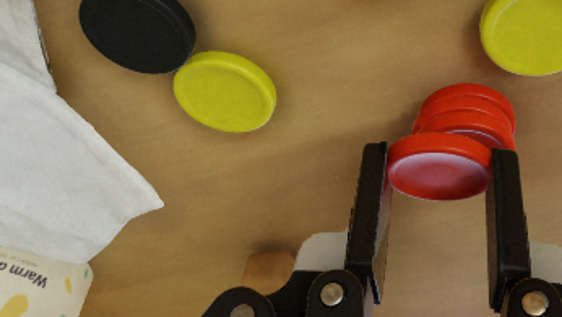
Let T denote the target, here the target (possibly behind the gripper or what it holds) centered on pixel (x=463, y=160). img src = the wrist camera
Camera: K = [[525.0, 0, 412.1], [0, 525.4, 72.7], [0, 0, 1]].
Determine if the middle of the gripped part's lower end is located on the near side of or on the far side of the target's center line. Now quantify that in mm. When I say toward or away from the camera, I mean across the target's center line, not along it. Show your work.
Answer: Leading end at (439, 160), target at (463, 160)
Gap along the axis ≈ 6.7 mm
Pushed straight on, it lands at (439, 142)
Its miss has a component of 17.0 px to the near side
Scale that way ≈ 2.17 px/mm
Offset = 17.0 / 2.17 = 7.8 mm
So: 7.8 mm to the near side
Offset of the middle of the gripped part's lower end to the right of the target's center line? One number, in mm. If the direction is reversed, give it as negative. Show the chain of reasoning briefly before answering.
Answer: Leading end at (439, 160), target at (463, 160)
Gap along the axis ≈ 6.7 mm
Pushed straight on, it lands at (439, 142)
Its miss has a component of 24.4 px left
Scale that way ≈ 3.31 px/mm
Offset = 24.4 / 3.31 = 7.4 mm
So: -7.4
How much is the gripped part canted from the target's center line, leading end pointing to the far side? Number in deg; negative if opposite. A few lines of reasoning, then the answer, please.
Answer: If it were straight, the gripped part would be seen about 50° from end-on
It's seen about 61° from end-on
Its rear end leans 61 - 50 = 11° to the far side, so its leading end points to the near side
So: -11
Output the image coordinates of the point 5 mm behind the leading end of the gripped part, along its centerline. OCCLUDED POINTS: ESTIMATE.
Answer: (438, 175)
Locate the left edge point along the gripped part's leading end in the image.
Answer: (384, 158)
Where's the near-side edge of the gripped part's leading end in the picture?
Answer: (437, 130)
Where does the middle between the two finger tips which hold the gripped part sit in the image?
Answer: (438, 162)
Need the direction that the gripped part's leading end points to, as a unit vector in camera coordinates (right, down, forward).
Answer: [0.07, -0.78, 0.62]
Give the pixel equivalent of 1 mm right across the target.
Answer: 3.3
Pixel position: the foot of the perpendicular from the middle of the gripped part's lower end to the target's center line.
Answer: (464, 177)
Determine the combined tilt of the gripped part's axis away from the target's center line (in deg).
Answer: 11
